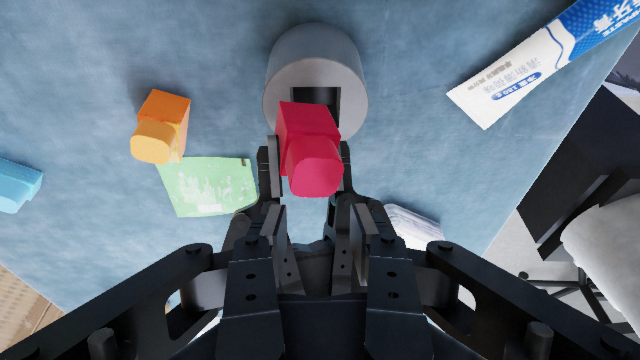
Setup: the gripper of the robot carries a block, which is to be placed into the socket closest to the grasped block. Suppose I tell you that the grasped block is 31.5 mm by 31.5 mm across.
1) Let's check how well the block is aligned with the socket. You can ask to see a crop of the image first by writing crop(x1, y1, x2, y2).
crop(230, 70, 380, 220)
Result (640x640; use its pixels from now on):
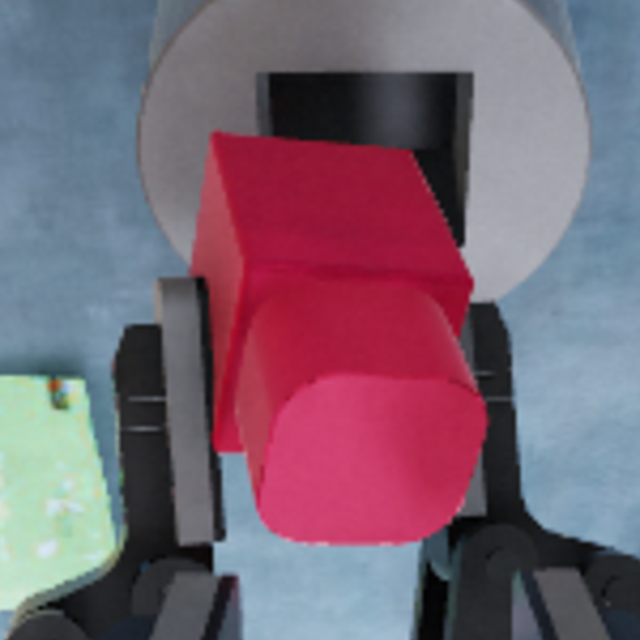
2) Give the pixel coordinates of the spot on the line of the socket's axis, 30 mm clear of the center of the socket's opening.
(367, 278)
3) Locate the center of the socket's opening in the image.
(365, 165)
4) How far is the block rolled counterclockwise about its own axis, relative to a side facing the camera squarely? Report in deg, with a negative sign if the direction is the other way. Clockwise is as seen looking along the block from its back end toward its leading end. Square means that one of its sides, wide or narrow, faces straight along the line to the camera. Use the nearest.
-26
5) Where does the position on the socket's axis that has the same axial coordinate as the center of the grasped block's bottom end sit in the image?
(366, 233)
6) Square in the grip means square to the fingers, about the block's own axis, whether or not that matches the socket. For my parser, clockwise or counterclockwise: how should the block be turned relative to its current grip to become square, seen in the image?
counterclockwise
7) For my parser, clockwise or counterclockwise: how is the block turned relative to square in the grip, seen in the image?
clockwise
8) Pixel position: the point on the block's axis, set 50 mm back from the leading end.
(360, 427)
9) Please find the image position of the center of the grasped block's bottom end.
(296, 231)
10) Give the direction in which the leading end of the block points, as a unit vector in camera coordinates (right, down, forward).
[-0.21, -0.63, 0.74]
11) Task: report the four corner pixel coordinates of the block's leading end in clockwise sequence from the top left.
(210, 128), (414, 149), (371, 321), (183, 309)
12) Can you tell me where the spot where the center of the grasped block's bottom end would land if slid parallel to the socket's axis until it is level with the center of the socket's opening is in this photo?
(298, 163)
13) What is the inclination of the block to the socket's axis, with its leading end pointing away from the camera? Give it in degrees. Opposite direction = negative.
6
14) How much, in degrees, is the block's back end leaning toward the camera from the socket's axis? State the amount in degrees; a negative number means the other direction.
6
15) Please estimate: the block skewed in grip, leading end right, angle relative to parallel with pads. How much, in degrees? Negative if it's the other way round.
0
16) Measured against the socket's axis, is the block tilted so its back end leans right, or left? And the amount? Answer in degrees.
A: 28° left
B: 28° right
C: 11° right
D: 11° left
C
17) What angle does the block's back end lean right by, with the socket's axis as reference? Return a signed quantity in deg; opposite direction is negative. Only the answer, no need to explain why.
11
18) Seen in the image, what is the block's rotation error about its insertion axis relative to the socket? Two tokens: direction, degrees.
clockwise 13
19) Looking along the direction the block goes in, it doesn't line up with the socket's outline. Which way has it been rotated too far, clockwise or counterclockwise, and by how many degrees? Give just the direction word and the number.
clockwise 13
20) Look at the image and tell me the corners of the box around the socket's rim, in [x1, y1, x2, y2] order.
[254, 71, 474, 250]
